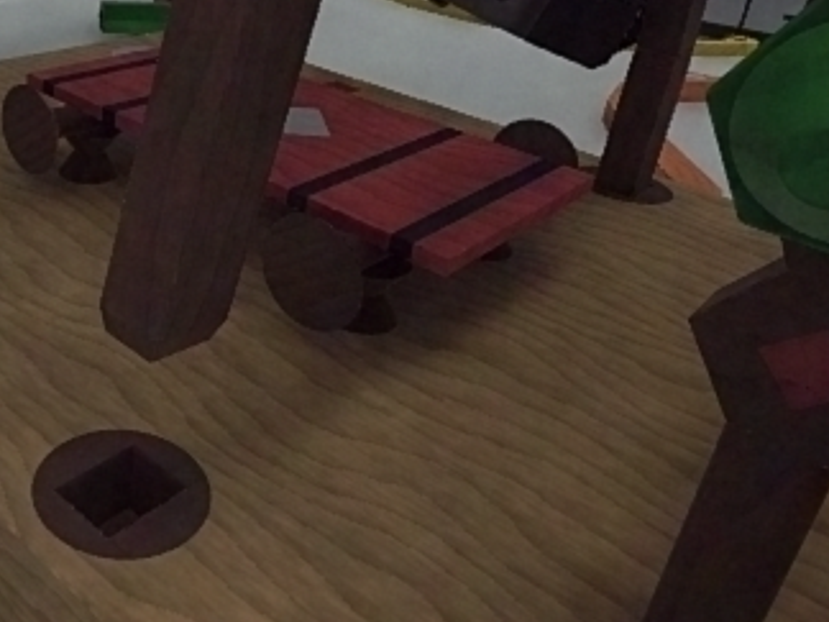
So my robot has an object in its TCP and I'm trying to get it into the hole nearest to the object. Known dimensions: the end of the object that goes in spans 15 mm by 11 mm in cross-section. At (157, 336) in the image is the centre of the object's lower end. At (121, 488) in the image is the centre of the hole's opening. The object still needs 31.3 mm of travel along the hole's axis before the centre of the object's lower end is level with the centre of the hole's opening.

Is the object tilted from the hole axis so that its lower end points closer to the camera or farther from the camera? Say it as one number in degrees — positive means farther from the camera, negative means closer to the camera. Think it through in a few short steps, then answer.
If it were straight, the object would be seen about 56° from end-on
It's seen about 61° from end-on
Its back end leans 61 - 56 = 5° farther from the camera, so its lower end points closer to the camera
=> -5

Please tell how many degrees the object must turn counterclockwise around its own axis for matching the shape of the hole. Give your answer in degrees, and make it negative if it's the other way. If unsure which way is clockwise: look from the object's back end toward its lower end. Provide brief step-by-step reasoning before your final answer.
Across its lower end, its midline runs from (133, 319) to (183, 354)
Matched to the hole, that would run from (134, 319) to (181, 354)
So it's rolled about 4° counterclockwise
=> -4

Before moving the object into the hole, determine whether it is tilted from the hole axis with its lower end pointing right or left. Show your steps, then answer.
Lower end at (157, 336)
30 mm back along its center line: (212, 133)
If it were straight, that would be at (175, 132)
The difference has a component of 37.4 px right
At about 8.05 px/mm, that's 37.4 / 8.05 = 4.6 mm
Its back end leans asin(4.6 / 30) = 9° that way, so its lower end points left
=> left

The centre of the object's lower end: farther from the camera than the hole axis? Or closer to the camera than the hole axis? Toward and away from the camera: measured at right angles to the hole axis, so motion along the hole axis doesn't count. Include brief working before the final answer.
Lower end at (157, 336), hole at (121, 488)
Gap along the axis ≈ 31.3 mm
Pushed straight in, it lands at (142, 509)
Its miss has a component of 18.7 px closer to the camera
Scale that way ≈ 4.75 px/mm
Offset = 18.7 / 4.75 = 3.9 mm
=> closer

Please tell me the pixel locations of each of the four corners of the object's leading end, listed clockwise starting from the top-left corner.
(99, 331), (164, 309), (213, 341), (149, 367)

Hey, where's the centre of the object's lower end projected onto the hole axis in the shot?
(134, 318)
